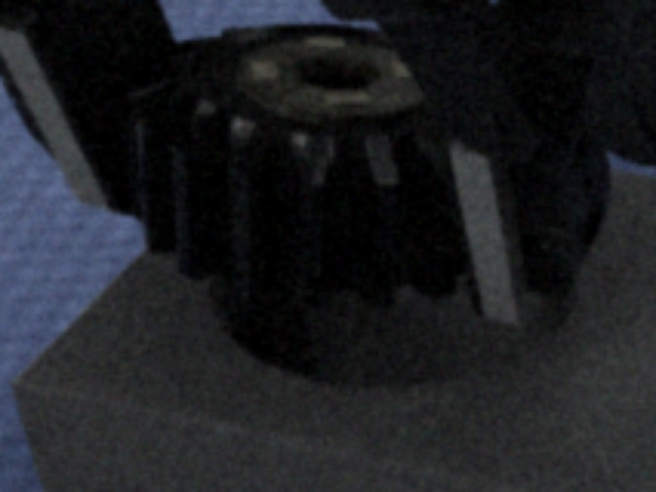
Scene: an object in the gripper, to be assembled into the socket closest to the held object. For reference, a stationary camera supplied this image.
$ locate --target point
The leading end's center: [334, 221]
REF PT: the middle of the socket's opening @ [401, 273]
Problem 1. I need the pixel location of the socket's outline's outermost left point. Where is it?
[208, 291]

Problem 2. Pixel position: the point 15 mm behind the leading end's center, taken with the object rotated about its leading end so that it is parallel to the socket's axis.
[321, 129]

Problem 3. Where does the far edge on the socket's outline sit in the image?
[387, 175]

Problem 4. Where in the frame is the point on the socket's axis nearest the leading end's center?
[394, 213]

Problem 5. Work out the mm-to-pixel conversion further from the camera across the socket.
4.0

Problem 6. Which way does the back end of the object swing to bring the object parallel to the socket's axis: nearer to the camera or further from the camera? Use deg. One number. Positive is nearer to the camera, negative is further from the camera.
6

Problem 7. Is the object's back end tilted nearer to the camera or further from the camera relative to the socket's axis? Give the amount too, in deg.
6° further

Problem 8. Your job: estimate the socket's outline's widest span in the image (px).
376

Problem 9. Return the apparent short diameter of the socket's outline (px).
209

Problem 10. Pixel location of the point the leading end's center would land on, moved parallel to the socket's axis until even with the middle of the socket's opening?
[342, 281]

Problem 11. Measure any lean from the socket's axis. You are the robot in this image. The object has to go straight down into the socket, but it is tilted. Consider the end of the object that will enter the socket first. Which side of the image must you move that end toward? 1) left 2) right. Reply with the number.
2

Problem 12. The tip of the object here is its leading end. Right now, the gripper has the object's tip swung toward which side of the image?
Left

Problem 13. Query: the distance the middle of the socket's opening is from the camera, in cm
26.4 cm

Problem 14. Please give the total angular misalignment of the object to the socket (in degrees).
9
